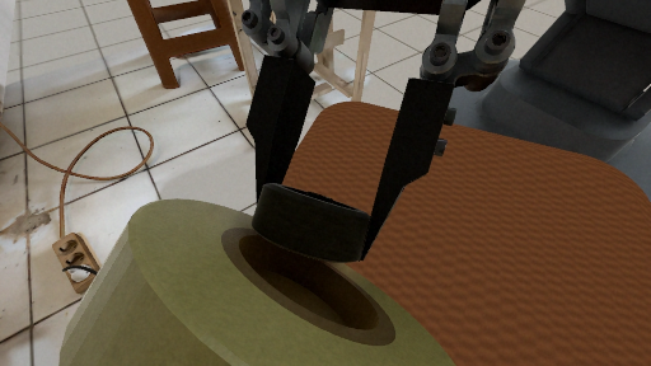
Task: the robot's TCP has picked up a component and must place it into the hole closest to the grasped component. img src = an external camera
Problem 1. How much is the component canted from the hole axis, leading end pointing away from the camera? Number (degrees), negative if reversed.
3
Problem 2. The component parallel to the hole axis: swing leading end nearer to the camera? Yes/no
Yes
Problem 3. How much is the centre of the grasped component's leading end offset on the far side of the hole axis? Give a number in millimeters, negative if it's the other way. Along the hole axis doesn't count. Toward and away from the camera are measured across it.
17
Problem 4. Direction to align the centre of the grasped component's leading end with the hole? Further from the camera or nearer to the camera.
Nearer
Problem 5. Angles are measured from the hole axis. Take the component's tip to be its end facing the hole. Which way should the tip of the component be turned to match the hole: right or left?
Left
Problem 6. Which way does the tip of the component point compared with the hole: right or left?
Right
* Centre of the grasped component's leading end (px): (304, 244)
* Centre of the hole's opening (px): (309, 274)
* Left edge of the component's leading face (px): (256, 228)
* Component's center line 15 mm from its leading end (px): (317, 205)
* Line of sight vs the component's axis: 77°
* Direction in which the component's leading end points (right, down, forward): [-0.30, 0.95, -0.02]
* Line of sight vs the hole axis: 74°
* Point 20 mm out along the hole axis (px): (342, 215)
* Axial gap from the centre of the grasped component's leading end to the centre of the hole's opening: 4 mm
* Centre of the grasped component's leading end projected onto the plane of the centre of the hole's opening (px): (300, 253)
